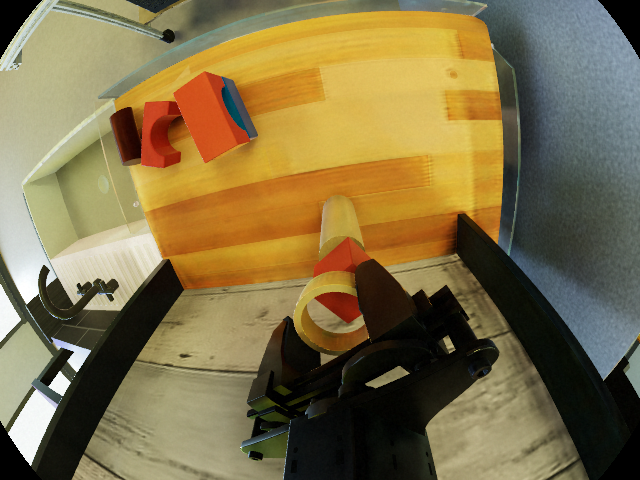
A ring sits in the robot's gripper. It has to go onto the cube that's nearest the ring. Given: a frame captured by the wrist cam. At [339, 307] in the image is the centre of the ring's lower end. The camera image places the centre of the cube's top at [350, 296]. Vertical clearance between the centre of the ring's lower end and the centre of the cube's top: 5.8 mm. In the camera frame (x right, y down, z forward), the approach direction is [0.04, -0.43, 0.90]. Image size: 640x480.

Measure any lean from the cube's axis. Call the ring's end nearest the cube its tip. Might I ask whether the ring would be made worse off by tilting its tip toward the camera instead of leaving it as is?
No
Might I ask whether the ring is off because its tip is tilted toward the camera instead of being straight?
No
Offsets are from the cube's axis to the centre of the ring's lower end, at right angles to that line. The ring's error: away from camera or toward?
Away from the camera.
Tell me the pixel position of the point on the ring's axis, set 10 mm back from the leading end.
[337, 318]
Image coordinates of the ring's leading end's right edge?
[379, 305]
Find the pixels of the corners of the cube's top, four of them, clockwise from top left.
[310, 296], [352, 262], [389, 296], [348, 324]
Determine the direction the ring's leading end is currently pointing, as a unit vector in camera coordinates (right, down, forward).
[0.14, -0.28, 0.95]
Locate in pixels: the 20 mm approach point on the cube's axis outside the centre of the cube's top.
[352, 323]
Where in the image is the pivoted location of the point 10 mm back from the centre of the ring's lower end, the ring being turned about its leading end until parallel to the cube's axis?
[339, 320]
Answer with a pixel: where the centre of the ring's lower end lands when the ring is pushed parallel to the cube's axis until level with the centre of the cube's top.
[339, 300]
